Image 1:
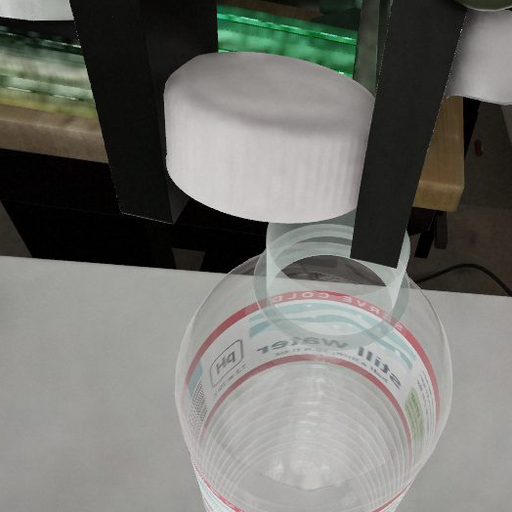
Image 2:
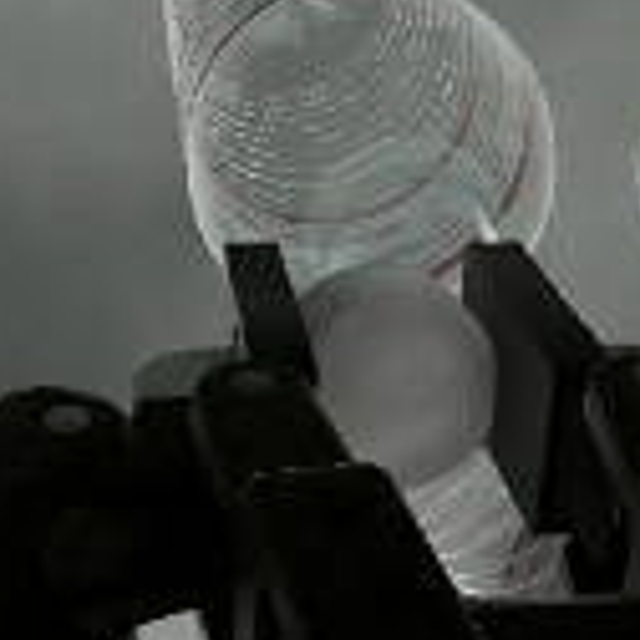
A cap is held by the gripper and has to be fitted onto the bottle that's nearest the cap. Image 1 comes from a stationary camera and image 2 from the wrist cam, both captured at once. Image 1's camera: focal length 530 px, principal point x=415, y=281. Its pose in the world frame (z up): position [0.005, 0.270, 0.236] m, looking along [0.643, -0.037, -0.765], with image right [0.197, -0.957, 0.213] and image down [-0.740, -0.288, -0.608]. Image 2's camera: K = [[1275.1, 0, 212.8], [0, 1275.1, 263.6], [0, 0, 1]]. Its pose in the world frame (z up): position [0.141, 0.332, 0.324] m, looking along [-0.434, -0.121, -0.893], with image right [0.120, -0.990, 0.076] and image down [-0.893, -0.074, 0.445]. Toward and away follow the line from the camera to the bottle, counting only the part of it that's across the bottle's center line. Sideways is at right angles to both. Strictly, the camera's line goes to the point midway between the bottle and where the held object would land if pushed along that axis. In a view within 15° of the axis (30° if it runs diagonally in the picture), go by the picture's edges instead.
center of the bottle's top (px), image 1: x=334, y=279
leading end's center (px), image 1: x=274, y=166
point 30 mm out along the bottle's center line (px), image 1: x=355, y=147
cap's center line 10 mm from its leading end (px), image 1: x=279, y=97
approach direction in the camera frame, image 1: [-0.21, 0.61, 0.76]
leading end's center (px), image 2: x=375, y=366
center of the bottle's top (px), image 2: x=413, y=257
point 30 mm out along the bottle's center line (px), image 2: x=465, y=362
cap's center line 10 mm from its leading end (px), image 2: x=391, y=392
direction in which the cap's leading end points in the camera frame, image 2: [-0.07, -0.24, 0.97]
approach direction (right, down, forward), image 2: [-0.08, -0.44, 0.89]
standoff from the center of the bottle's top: 26 mm
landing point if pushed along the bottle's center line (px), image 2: x=342, y=276
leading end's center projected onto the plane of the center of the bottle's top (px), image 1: x=273, y=279
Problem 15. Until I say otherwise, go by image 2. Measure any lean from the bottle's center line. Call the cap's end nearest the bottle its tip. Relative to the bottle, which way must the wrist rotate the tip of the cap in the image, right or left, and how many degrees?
Right, 5 degrees
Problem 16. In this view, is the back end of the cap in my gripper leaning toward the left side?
No
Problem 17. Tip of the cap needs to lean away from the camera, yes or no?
No
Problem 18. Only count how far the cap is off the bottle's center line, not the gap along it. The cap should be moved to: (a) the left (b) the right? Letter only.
b
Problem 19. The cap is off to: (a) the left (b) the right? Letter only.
a
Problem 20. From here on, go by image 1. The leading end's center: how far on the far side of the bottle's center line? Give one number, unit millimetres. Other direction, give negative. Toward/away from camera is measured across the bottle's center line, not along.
-1
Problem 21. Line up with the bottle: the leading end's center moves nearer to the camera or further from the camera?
further
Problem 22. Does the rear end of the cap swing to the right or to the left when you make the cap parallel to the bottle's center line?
left
